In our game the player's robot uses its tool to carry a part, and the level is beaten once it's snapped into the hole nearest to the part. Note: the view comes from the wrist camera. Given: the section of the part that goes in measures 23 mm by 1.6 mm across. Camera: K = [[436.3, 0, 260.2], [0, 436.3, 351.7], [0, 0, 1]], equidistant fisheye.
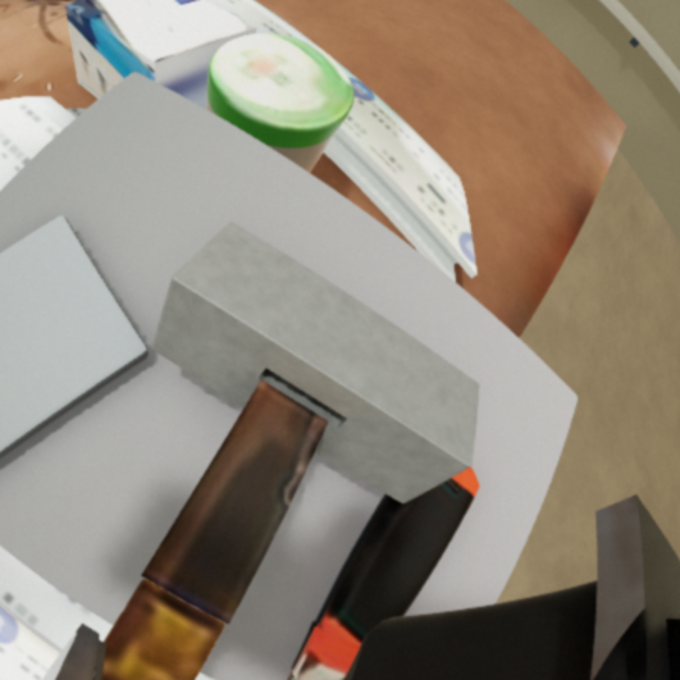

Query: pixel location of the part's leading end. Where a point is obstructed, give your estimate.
(294, 401)
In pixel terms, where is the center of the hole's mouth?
(302, 399)
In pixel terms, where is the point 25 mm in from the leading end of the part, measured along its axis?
(256, 472)
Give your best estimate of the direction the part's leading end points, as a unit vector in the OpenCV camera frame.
[0.43, -0.67, 0.60]
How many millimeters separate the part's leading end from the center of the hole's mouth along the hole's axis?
0.8 mm
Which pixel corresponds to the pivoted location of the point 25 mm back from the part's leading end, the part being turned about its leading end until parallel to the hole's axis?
(259, 470)
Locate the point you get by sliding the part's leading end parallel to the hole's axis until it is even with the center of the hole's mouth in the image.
(295, 399)
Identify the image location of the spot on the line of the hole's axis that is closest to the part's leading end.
(301, 401)
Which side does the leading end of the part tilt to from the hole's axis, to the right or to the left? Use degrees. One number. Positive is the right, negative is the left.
+1
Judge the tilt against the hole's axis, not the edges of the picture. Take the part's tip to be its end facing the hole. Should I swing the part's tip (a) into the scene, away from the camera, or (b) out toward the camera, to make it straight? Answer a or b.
a
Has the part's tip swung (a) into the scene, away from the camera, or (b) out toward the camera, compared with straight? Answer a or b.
b
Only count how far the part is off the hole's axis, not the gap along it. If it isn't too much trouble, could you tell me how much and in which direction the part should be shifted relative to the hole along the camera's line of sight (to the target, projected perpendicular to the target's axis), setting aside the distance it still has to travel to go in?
1.6 mm toward the camera
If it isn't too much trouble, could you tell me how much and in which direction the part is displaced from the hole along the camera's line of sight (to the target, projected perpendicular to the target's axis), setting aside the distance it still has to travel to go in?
1.6 mm away from the camera
